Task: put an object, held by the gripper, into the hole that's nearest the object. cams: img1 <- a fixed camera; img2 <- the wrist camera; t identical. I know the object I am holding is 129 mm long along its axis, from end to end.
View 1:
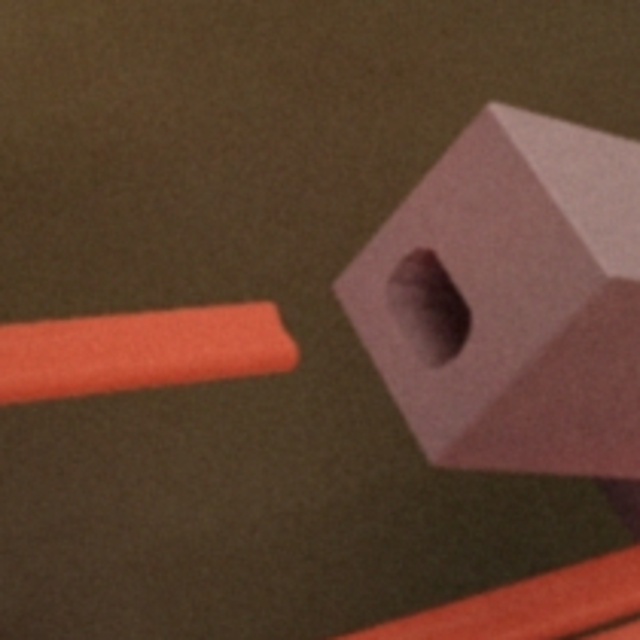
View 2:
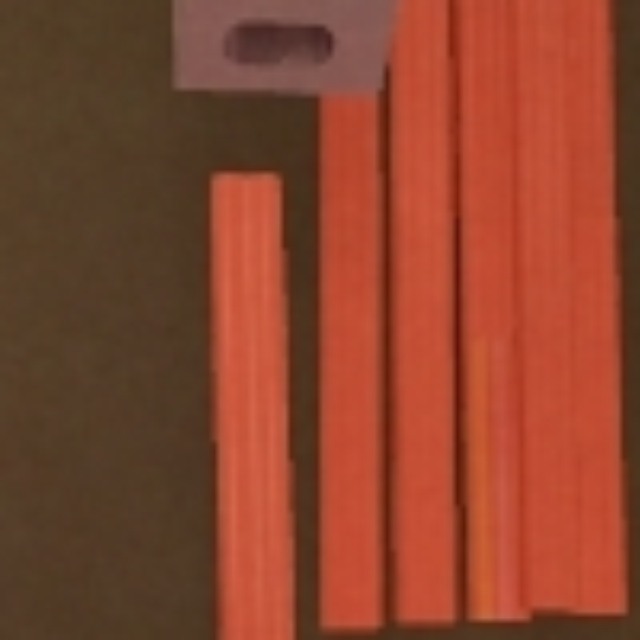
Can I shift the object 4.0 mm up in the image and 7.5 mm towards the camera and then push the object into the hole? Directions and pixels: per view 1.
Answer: Not yet. Tilt the object's rear end 10.7° up in the image and 8.4° towards the camera, pivoting on its leading end. Then make that move, and slide it straight in.
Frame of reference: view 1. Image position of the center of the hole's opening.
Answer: [427, 307]
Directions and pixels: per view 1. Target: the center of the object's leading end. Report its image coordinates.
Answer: [279, 335]
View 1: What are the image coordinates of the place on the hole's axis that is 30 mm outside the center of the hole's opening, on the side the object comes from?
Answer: [156, 266]
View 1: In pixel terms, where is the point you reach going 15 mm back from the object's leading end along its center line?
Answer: [123, 351]
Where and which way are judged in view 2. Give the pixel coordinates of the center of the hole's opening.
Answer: [278, 45]
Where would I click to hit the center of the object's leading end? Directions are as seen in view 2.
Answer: [245, 179]
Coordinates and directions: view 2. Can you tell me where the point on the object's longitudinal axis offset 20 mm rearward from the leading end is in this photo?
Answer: [251, 383]
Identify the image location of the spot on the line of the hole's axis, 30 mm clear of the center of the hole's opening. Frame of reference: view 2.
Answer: [287, 321]
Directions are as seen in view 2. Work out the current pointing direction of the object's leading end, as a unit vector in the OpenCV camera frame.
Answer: [-0.02, -0.96, 0.26]
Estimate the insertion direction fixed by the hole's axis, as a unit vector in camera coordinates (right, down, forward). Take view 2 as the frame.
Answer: [-0.01, -0.88, 0.48]
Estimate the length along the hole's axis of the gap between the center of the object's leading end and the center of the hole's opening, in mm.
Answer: 9.8
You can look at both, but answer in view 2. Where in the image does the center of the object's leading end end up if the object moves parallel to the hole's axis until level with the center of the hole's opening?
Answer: [243, 94]
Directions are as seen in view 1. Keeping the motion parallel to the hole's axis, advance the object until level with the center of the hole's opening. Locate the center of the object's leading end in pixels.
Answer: [359, 345]
